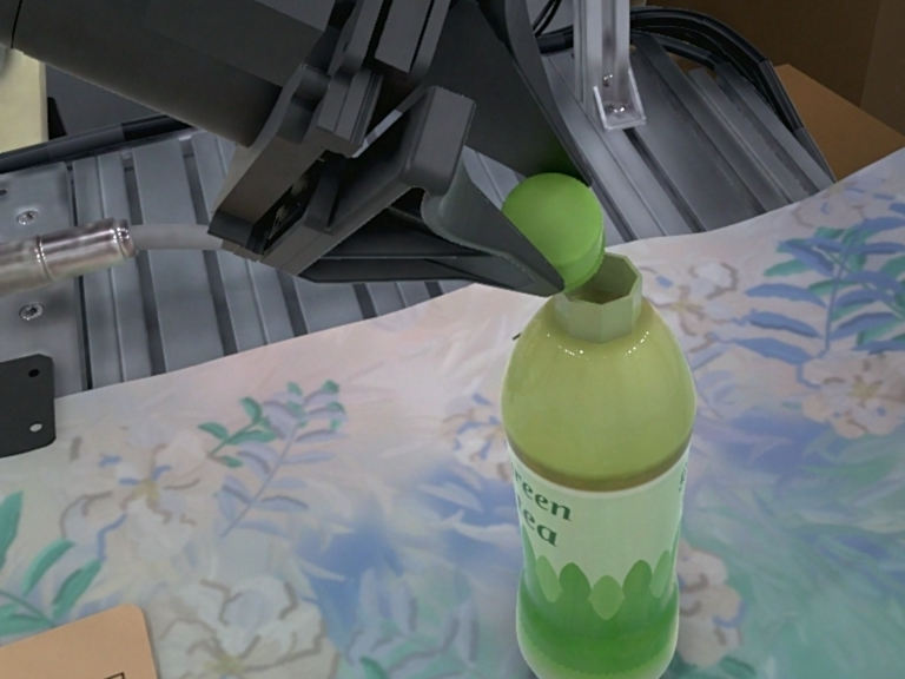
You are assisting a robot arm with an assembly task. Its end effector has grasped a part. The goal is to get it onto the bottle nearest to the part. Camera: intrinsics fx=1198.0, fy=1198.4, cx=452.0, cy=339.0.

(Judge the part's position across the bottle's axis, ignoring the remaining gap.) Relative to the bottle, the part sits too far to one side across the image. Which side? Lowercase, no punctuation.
left

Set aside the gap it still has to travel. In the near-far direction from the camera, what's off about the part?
It's too far from the camera.

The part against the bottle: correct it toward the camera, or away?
toward the camera

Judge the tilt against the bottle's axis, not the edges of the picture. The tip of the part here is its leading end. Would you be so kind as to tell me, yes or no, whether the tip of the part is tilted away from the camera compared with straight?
Yes

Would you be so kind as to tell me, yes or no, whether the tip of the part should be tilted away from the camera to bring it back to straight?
No

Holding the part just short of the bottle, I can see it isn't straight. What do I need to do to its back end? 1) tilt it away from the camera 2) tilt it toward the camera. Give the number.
1
